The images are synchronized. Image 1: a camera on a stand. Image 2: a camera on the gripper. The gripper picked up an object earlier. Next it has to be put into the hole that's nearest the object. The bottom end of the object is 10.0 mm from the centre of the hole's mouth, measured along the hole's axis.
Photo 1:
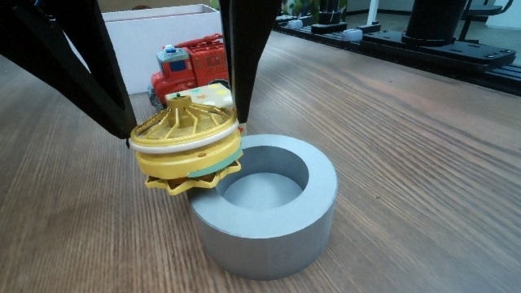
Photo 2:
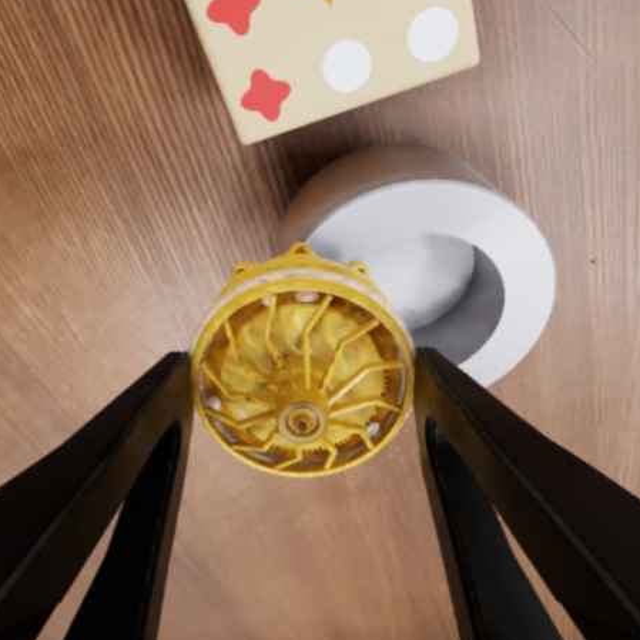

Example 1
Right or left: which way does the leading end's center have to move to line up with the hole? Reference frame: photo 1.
Right
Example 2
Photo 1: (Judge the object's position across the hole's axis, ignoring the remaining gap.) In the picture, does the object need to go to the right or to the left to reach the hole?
It needs to go to the right.
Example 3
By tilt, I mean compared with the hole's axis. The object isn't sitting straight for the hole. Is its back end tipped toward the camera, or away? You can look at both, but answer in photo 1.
Away
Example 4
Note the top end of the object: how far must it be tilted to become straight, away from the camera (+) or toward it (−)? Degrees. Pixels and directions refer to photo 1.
-10.6°
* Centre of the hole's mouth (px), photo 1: (261, 172)
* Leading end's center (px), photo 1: (196, 166)
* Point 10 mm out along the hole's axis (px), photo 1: (260, 158)
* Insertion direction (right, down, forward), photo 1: [0.06, 0.82, 0.57]
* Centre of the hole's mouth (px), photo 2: (413, 313)
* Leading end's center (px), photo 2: (300, 331)
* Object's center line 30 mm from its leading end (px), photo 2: (301, 403)
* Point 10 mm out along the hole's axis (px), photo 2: (423, 335)
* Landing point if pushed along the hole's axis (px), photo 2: (299, 309)
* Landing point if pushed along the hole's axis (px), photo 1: (200, 180)
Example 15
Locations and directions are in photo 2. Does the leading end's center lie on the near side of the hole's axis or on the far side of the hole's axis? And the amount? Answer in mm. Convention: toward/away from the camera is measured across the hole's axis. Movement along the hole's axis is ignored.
Near side, 10 mm
